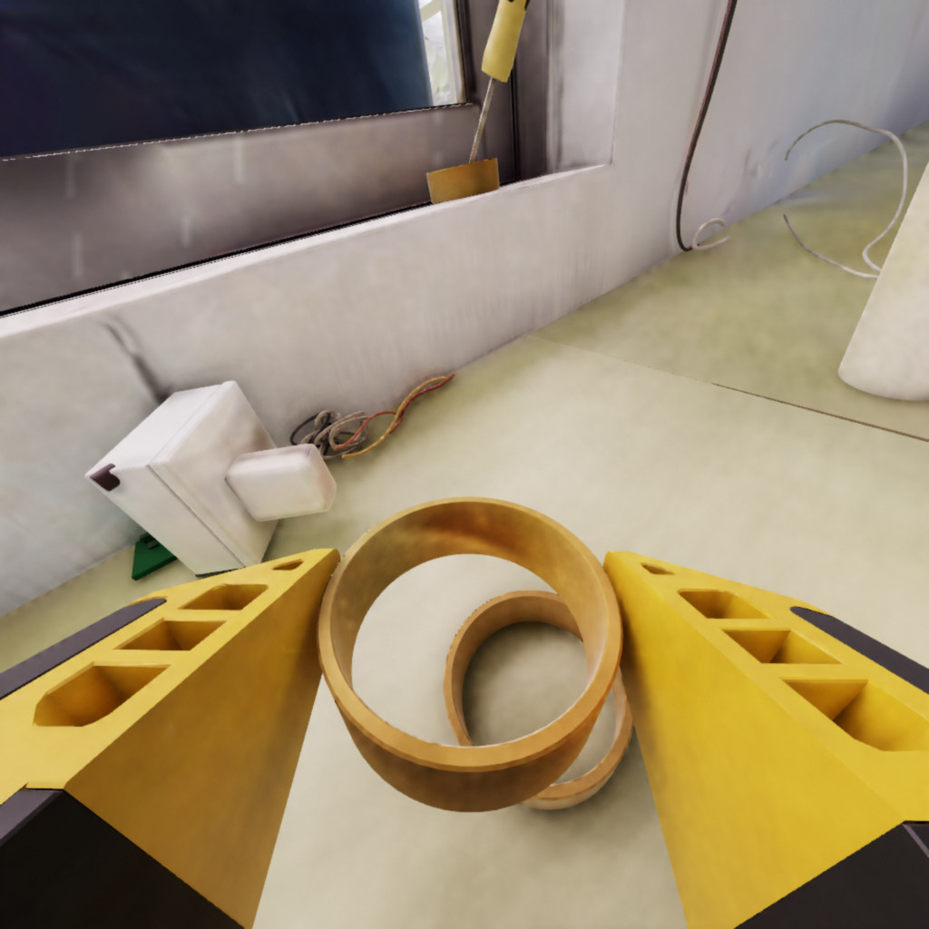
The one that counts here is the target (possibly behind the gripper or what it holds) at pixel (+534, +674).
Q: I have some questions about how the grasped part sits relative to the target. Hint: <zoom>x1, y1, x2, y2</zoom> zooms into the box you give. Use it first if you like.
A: <zoom>240, 369, 800, 929</zoom>
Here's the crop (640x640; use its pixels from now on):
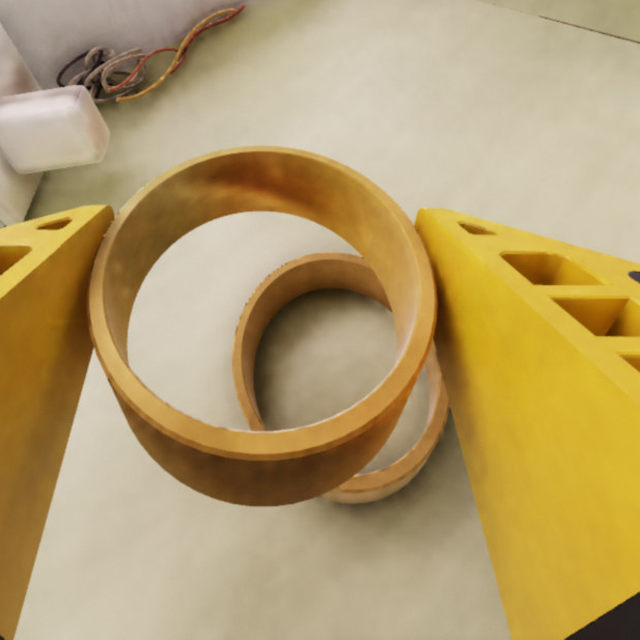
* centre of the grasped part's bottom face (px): (261, 312)
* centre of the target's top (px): (336, 349)
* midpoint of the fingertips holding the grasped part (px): (261, 223)
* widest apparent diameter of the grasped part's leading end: 304 px
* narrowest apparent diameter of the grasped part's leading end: 298 px
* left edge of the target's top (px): (231, 368)
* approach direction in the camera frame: [0.15, 0.74, 0.65]
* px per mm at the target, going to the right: 3.2
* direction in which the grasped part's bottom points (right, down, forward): [0.01, 0.83, 0.56]
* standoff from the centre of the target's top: 42.9 mm
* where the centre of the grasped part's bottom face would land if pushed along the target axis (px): (281, 371)
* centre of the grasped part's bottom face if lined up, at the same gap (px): (331, 284)
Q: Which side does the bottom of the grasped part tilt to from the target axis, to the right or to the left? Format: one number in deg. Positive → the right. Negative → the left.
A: -9
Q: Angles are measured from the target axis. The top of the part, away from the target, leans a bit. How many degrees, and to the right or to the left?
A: 9° to the right
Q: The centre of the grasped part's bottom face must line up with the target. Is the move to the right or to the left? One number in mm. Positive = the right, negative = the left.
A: +17.9
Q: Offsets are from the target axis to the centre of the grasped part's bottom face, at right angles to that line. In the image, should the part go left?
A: No
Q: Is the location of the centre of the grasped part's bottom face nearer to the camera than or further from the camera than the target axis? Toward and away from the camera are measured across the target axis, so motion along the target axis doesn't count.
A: nearer
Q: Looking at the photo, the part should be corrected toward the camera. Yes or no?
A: No
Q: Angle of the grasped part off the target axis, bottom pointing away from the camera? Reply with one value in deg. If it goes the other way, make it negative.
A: -6
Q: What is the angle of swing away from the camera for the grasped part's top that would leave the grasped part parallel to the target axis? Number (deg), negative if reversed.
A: -6
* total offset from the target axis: 18.2 mm
